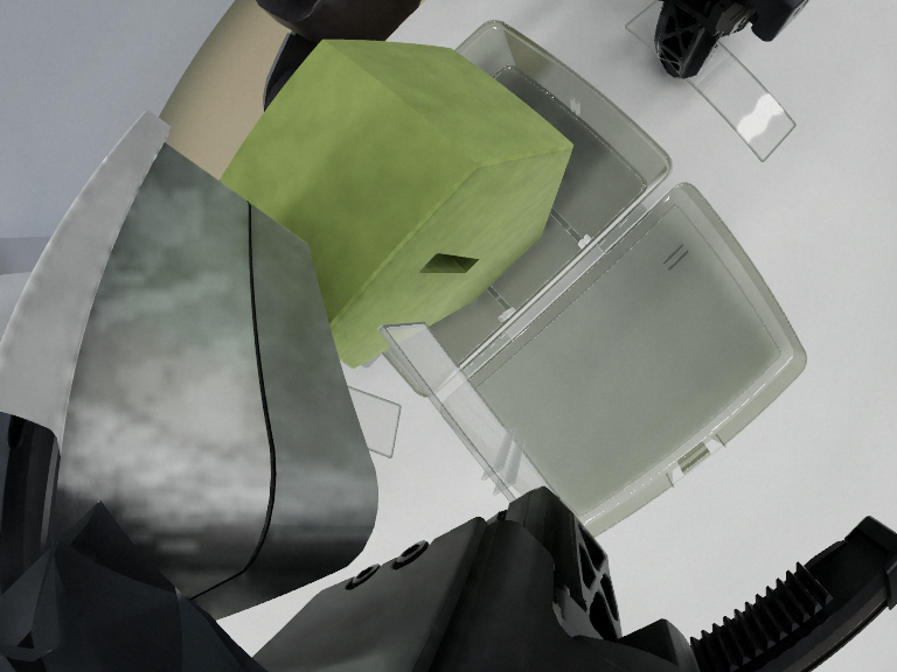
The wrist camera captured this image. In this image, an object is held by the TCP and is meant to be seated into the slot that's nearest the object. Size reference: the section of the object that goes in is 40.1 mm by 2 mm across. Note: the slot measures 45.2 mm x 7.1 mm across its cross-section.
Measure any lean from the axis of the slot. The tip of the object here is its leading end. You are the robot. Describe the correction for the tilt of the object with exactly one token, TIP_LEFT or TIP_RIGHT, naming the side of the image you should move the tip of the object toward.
TIP_LEFT

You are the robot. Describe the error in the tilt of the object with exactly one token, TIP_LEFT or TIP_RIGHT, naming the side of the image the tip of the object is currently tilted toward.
TIP_RIGHT

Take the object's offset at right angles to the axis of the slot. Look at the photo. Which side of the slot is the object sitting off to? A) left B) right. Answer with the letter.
A

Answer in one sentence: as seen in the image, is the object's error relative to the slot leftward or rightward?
Its error is leftward.

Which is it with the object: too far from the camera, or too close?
Too far from the camera, 9 mm.

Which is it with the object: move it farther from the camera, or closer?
Move it closer to the camera, 9 mm.
